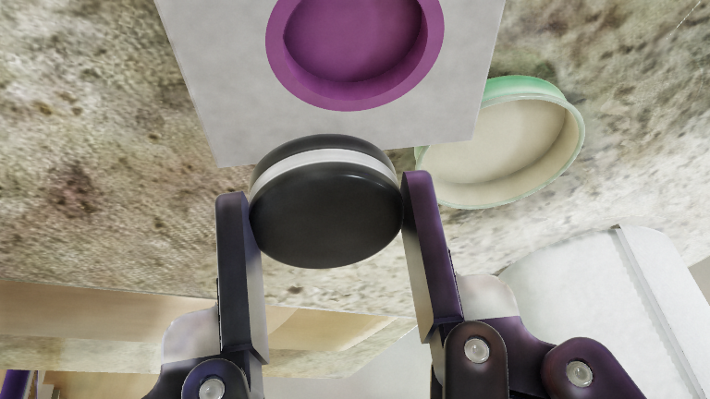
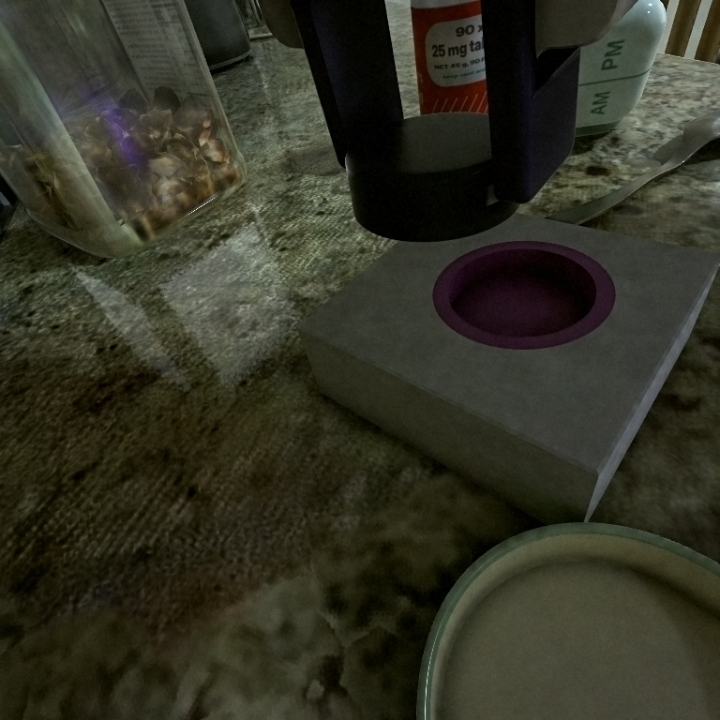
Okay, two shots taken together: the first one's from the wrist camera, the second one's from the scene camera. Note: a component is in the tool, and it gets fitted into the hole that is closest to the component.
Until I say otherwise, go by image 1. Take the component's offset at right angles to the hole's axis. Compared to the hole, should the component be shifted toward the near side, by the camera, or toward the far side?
Toward the near side, 18.0 mm.
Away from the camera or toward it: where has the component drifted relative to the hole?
Away from it
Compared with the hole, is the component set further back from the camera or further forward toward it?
Further back
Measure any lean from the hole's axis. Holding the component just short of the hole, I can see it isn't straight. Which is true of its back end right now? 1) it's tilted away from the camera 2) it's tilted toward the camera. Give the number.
2
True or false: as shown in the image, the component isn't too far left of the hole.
False
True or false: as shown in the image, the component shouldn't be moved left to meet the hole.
True
